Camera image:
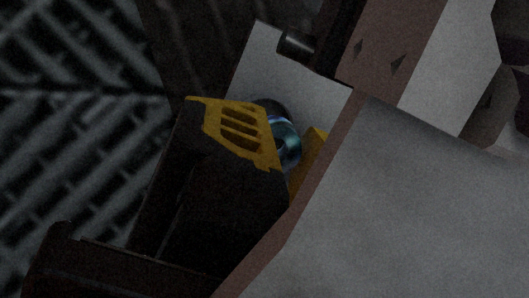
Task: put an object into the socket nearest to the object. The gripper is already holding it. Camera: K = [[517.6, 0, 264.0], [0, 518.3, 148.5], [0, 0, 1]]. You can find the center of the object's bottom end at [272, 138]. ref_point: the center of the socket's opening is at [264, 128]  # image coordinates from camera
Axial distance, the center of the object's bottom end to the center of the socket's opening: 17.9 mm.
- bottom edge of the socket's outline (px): [264, 157]
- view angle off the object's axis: 17°
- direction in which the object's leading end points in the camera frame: [-0.06, -0.31, 0.95]
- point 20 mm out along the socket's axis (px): [272, 133]
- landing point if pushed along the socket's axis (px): [265, 133]
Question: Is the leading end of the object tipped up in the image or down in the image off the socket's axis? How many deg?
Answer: Hard to tell from this view: probably between 37° up and 6° up. I'd look again from closer, or from another side.
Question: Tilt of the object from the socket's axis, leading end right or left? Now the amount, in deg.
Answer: Can't tell exactly from this view: somewhere between 12° left and 18° right. I'd look again from closer, or from another side.
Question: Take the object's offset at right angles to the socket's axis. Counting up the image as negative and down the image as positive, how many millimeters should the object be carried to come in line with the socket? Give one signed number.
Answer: -2 mm
